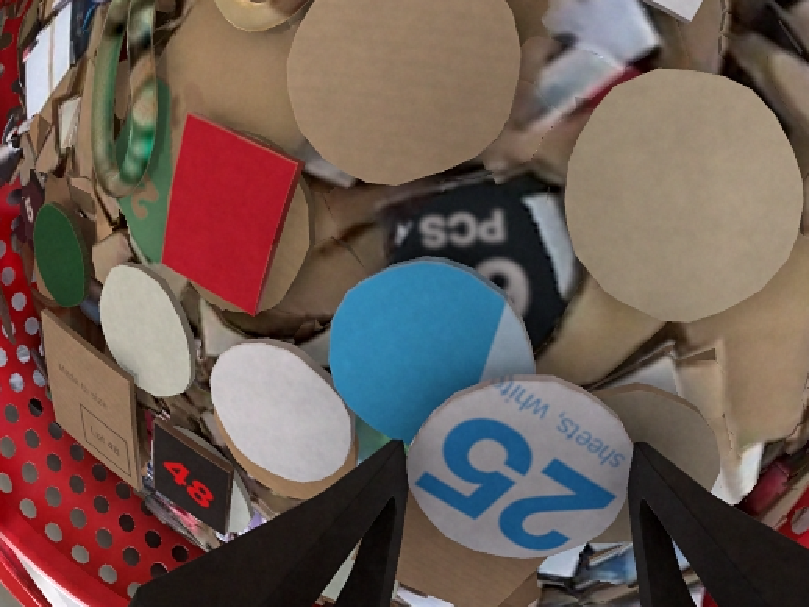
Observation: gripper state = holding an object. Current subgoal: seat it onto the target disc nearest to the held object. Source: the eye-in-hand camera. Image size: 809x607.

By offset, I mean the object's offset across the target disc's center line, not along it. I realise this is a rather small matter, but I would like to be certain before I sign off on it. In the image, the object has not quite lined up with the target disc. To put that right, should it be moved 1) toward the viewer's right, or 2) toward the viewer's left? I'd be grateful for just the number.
1

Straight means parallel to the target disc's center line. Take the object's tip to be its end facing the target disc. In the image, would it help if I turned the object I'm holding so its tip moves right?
Yes

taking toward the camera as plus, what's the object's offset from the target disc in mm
+6.6 mm

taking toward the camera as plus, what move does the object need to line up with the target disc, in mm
-6.6 mm

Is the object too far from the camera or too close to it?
Too close to the camera, by 6.6 mm.

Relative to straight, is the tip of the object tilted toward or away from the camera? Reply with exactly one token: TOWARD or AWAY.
AWAY

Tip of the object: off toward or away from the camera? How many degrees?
Away, 5°

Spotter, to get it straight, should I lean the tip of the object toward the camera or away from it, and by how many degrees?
Toward the camera, 5°
